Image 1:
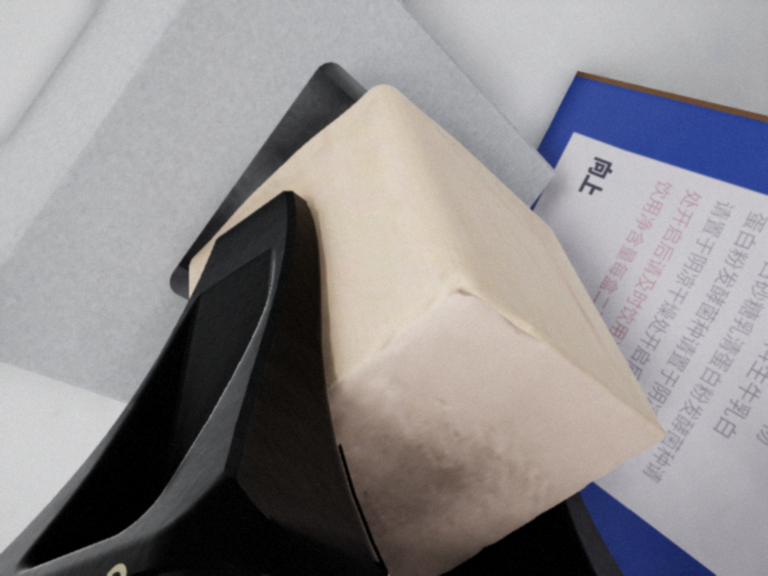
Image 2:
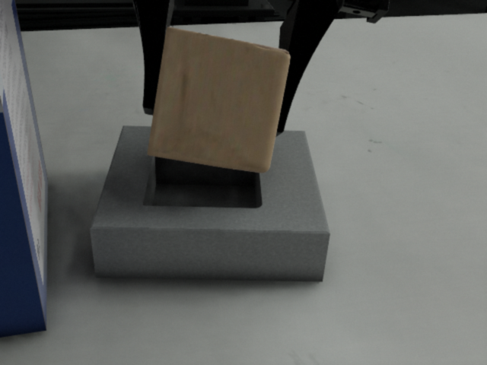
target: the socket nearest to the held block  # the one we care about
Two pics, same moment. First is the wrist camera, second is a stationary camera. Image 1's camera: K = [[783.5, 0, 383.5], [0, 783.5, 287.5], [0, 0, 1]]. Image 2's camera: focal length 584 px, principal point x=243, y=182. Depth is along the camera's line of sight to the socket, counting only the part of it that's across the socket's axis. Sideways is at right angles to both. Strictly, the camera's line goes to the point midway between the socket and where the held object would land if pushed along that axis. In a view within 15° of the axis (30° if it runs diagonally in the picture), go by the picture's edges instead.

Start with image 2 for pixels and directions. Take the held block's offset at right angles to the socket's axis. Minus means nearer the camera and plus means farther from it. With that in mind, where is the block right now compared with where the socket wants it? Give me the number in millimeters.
-3.8 mm

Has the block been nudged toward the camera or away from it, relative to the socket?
Toward it

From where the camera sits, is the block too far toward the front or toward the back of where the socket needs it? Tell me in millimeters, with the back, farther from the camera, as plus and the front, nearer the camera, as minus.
-3.8 mm

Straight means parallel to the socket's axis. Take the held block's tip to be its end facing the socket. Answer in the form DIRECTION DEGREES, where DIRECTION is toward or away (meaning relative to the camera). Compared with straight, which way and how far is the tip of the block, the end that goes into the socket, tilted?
toward 22

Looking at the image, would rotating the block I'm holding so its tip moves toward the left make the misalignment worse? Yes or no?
Yes

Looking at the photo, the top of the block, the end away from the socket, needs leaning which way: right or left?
left

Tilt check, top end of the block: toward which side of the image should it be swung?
Left

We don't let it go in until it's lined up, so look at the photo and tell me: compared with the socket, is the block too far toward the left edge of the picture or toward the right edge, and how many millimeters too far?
Toward the right edge, 1.2 mm

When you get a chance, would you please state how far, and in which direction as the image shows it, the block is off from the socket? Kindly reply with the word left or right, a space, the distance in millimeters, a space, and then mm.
right 1.2 mm

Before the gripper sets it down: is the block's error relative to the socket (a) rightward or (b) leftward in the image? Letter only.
a
